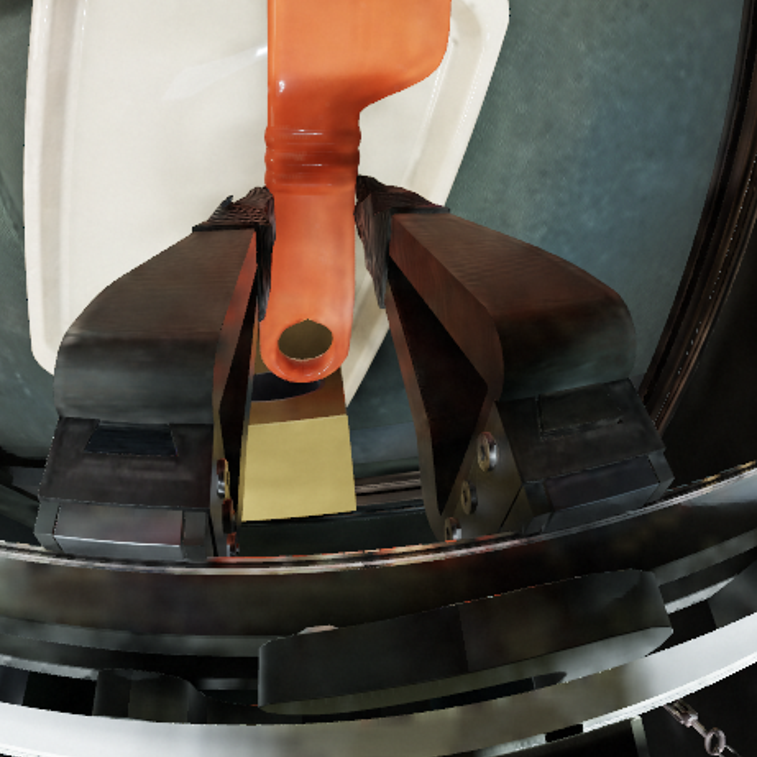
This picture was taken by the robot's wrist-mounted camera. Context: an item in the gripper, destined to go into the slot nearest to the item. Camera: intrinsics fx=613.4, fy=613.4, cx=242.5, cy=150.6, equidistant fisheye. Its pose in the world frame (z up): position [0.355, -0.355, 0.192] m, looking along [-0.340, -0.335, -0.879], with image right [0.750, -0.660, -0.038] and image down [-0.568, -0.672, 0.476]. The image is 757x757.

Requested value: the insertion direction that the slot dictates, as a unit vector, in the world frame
[-0.52, -0.86, 0.00]
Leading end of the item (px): (301, 376)
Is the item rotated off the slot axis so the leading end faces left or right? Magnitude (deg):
11° left
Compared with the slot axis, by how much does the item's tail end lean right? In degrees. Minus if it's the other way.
+11
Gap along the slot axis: 0.8 mm
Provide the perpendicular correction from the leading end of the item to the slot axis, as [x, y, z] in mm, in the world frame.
[-7.4, 4.5, 1.8]
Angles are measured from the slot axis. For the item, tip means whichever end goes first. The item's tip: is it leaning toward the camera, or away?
toward
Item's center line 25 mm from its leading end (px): (307, 312)
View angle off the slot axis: 40°
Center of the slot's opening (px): (272, 386)
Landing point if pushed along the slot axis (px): (301, 378)
